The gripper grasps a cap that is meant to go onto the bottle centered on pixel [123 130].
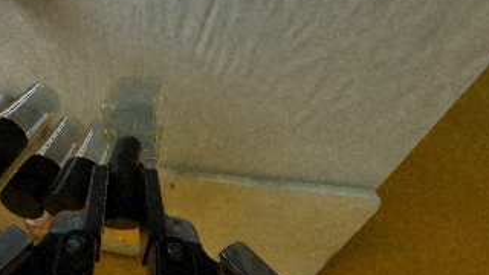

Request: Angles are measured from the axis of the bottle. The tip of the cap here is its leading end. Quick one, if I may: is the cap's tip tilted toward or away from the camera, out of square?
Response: Toward

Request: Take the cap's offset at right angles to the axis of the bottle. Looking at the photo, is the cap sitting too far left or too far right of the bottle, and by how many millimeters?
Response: Too far right, 7.6 mm

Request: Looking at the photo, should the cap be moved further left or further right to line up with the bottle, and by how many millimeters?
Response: Further left, 7.6 mm

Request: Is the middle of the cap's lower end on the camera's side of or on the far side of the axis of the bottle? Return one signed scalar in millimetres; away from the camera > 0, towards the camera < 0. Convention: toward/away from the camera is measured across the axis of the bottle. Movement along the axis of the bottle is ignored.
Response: 4.6

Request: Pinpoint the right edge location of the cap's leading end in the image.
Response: (141, 174)

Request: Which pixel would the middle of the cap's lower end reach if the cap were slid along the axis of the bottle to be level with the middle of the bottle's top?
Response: (133, 139)

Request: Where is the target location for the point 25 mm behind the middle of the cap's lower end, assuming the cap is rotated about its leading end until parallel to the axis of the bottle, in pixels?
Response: (111, 210)

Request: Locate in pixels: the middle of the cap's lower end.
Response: (123, 171)

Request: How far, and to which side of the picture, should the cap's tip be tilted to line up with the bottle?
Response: 13° to the right

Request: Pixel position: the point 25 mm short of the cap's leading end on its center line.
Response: (121, 219)

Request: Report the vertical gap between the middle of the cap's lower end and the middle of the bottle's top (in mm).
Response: 28.4 mm

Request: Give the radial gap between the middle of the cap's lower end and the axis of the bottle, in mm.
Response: 8.9 mm

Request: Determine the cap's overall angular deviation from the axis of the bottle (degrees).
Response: 19°
